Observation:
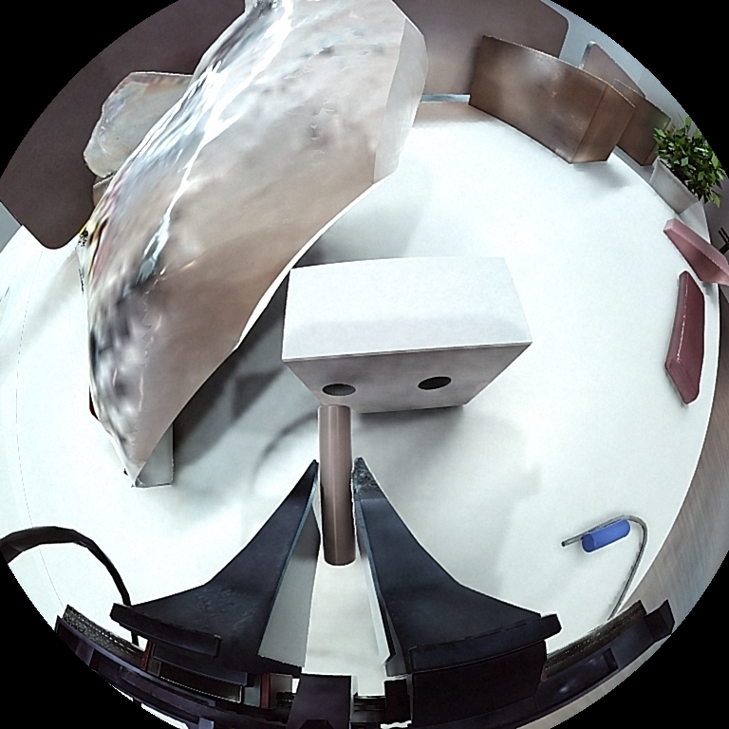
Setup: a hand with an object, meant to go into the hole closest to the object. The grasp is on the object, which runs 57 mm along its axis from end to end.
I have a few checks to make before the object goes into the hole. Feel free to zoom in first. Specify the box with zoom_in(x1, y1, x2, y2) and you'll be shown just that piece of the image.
zoom_in(190, 340, 440, 590)
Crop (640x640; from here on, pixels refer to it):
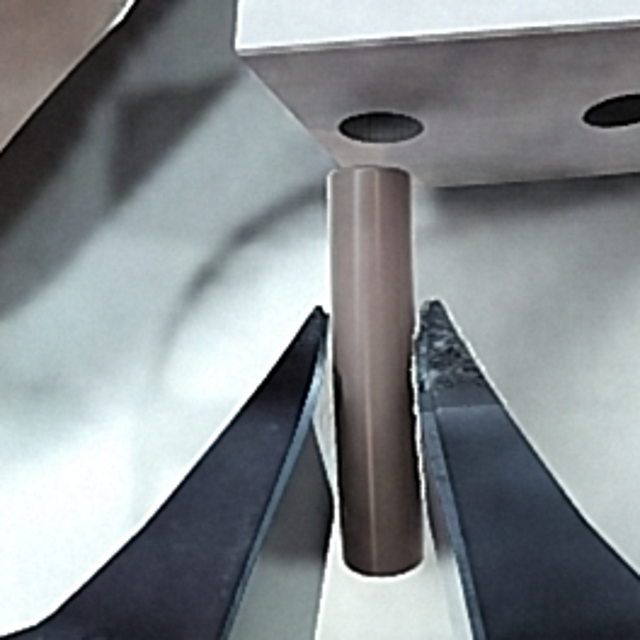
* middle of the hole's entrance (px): (381, 129)
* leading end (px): (369, 173)
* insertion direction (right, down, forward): [-0.05, -0.93, 0.36]
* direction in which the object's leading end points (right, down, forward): [-0.04, -0.96, 0.29]
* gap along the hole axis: 10 mm
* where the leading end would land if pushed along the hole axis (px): (368, 109)
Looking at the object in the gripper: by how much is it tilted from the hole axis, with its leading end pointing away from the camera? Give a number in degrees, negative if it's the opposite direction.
-4
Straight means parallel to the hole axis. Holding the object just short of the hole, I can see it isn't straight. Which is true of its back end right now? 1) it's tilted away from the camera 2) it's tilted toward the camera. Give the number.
1
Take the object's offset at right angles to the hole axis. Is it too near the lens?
Yes
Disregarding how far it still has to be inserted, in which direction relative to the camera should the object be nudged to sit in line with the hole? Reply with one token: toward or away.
away
